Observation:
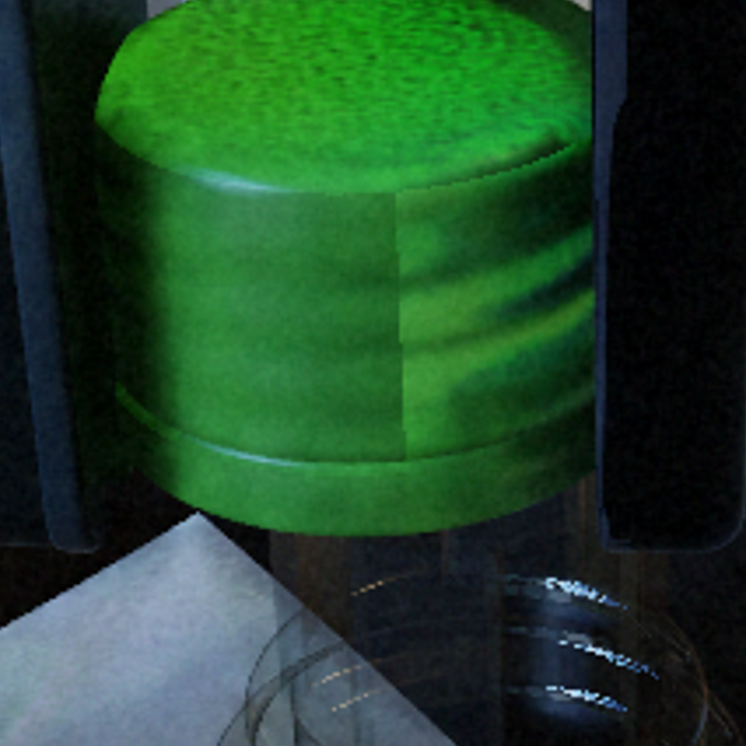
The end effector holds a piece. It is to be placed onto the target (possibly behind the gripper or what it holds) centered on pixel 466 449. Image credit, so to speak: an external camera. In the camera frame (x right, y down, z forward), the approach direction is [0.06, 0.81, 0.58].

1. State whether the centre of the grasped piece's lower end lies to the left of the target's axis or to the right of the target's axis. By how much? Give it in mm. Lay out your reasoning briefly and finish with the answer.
Bottom at (375, 402), target at (466, 449)
Gap along the axis ≈ 5.7 mm
Pushed straight on, it lands at (381, 502)
Its miss has a component of 87.8 px to the left
Scale that way ≈ 19.95 px/mm
Offset = 87.8 / 19.95 = 4.4 mm
So: left, 4.4 mm

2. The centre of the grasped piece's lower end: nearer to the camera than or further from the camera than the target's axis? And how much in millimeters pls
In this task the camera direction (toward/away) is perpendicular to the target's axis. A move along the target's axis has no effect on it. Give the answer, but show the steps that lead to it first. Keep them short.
Bottom at (375, 402), target at (466, 449)
Gap along the axis ≈ 5.7 mm
Pushed straight on, it lands at (381, 502)
Its miss has a component of 49.0 px nearer to the camera
Scale that way ≈ 10.32 px/mm
Offset = 49.0 / 10.32 = 4.7 mm
So: nearer, 4.7 mm

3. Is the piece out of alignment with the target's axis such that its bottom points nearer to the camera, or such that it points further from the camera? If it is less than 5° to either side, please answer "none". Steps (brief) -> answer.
If it were straight, the piece would be seen about 60° from end-on
It's seen about 61° from end-on
Its rear end leans 61 - 60 = 1° further from the camera, so its bottom points nearer to the camera
So: none

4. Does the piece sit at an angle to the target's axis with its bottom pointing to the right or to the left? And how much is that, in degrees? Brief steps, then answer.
Bottom at (375, 402)
10 mm back along its center line: (367, 214)
If it were straight, that would be at (365, 215)
The difference has a component of 1.5 px to the right
At about 21.41 px/mm, that's 1.5 / 21.41 = 0.1 mm
Its rear end leans asin(0.1 / 10) = 1° that way, so its bottom points to the left
So: left, 1°
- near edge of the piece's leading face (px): (378, 541)
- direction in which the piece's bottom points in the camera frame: [0.05, 0.82, 0.57]
